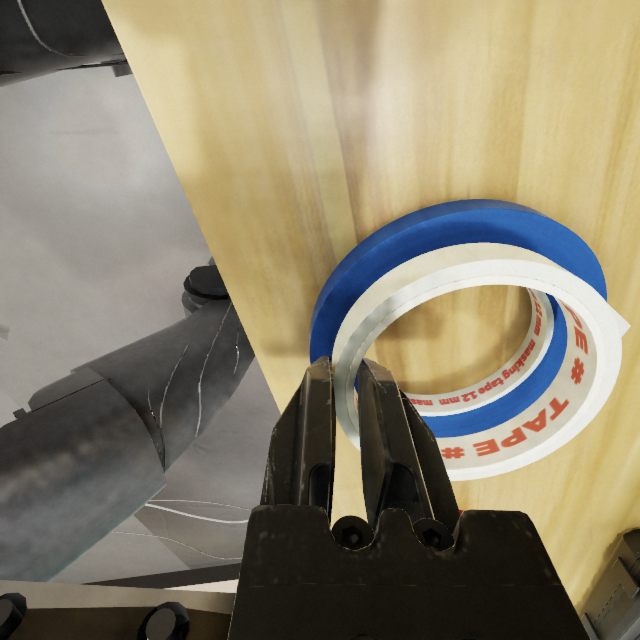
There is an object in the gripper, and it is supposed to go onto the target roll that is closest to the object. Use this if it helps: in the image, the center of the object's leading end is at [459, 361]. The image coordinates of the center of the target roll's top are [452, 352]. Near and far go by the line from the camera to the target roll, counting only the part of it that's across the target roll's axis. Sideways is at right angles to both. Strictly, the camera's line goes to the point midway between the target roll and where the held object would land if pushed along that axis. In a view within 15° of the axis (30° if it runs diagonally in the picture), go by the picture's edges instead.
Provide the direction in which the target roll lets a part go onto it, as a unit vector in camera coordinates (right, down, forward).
[-0.03, -0.57, 0.82]
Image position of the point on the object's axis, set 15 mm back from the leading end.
[474, 389]
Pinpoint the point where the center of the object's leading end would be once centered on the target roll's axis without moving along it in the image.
[466, 379]
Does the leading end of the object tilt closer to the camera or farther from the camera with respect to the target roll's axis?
Farther
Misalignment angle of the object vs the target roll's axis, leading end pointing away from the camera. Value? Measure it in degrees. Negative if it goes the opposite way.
6
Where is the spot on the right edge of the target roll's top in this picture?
[608, 283]
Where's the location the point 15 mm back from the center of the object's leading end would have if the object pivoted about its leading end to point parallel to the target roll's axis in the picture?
[475, 392]
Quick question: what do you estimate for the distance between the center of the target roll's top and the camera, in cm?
15.6 cm
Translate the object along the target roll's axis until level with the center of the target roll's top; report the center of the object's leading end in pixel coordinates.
[445, 335]
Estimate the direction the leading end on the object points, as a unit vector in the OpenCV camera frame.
[0.02, -0.49, 0.87]
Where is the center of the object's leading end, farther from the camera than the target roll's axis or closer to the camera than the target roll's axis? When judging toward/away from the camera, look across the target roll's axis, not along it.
Closer
